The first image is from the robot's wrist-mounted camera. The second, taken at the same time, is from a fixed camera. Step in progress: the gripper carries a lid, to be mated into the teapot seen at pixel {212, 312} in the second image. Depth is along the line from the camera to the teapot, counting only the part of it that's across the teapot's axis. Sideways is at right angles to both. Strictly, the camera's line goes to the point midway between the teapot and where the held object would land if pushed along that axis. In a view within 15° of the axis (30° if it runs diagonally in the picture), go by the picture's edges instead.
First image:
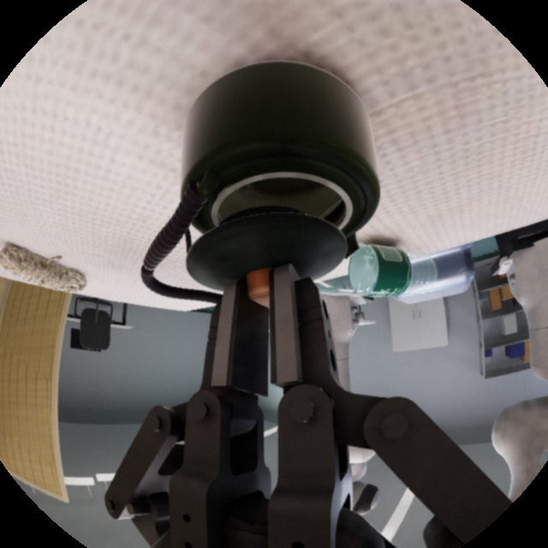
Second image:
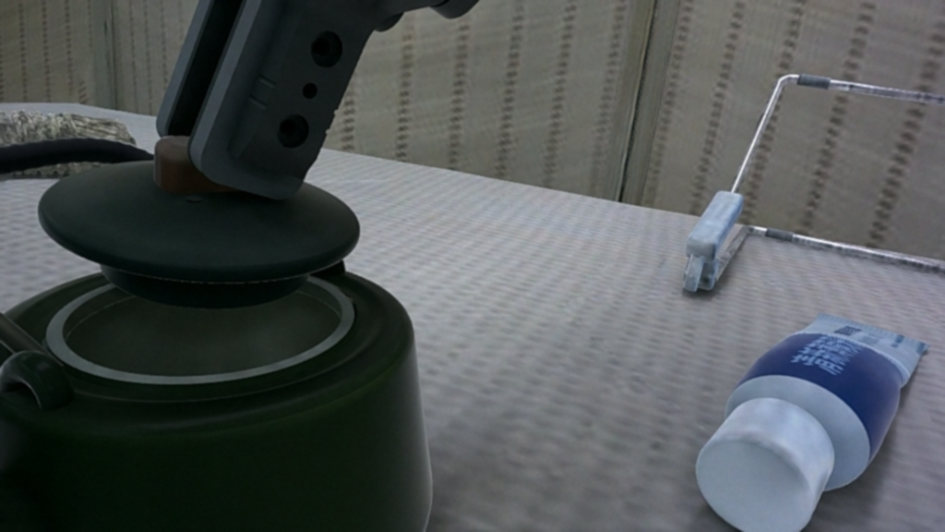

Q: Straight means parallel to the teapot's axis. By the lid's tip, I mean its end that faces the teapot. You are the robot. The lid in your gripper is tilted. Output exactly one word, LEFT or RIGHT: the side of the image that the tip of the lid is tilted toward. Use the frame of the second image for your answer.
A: LEFT

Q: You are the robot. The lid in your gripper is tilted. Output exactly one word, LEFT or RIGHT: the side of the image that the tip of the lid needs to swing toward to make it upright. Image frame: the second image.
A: RIGHT

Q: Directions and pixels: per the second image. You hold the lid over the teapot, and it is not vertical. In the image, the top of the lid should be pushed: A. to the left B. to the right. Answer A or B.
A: A

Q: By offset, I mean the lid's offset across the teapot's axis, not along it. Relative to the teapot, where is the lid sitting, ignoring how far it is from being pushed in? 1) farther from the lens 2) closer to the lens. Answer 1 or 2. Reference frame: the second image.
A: 1

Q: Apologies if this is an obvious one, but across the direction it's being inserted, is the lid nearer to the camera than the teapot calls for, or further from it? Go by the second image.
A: further

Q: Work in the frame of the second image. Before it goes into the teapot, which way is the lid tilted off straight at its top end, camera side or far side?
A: Camera side

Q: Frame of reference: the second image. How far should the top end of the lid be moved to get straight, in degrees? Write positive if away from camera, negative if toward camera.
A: +6°

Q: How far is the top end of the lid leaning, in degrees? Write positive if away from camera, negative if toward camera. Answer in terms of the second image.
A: -6°
